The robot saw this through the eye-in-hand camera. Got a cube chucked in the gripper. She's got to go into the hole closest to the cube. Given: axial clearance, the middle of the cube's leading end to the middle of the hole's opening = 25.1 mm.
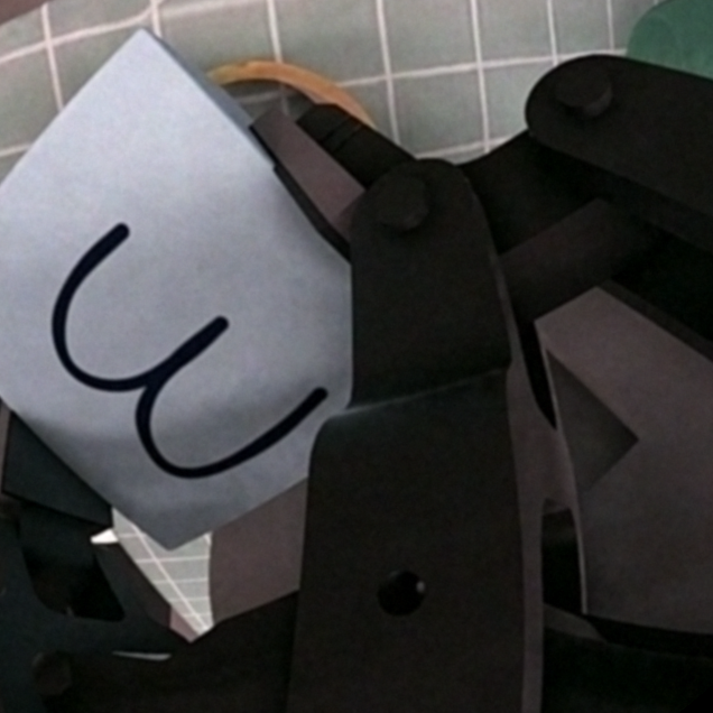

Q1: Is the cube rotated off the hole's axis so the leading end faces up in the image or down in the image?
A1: down

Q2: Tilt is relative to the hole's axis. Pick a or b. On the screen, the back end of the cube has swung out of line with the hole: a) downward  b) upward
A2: b

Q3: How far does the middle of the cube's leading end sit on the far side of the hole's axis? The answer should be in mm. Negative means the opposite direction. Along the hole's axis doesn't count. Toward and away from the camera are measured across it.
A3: 20

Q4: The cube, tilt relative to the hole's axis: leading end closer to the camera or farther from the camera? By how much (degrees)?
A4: closer, 12°

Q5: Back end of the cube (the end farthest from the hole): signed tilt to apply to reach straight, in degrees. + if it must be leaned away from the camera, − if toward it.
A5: -12°

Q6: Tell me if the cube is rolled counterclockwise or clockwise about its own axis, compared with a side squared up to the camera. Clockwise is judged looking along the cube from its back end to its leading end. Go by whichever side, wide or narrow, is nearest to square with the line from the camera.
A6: clockwise

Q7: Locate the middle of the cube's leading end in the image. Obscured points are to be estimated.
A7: (300, 387)

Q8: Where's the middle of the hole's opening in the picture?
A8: (433, 433)

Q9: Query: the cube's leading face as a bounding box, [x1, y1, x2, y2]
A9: [169, 261, 459, 554]

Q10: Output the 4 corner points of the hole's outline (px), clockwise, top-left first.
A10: (304, 419), (470, 266), (649, 429), (358, 637)

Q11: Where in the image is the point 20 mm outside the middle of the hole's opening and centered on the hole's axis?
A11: (381, 398)

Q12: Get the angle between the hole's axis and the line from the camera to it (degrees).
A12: 41°

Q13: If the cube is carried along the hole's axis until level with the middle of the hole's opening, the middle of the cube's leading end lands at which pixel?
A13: (367, 430)

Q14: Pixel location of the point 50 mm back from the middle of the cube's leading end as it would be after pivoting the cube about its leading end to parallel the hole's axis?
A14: (122, 257)
